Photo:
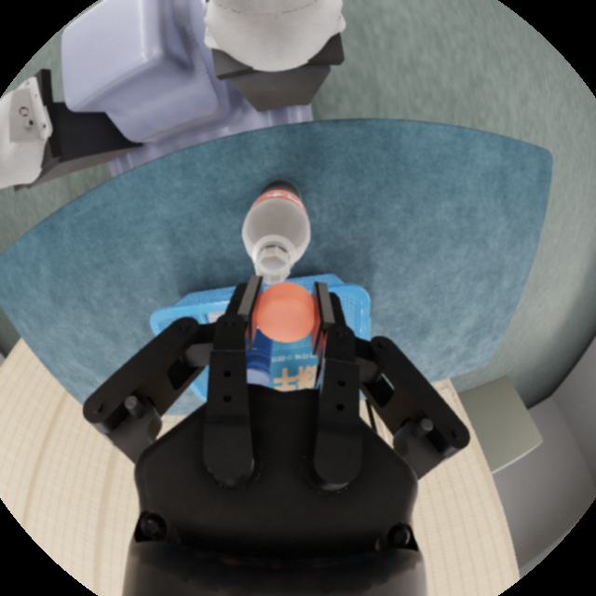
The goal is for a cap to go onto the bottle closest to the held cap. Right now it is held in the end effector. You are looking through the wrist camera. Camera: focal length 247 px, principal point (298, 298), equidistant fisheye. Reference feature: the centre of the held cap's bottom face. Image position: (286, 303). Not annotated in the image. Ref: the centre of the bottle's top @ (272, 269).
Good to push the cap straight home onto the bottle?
No. Swing the cap's rear end 4° right, pivoting on its leading end. Shift the cap 9 mm left and 2 mm towards the camera. Then push it straight on.
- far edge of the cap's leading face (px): (285, 323)
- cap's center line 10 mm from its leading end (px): (285, 314)
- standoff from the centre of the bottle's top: 34 mm
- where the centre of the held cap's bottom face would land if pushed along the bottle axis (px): (286, 272)
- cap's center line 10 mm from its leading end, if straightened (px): (286, 314)
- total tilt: 4°
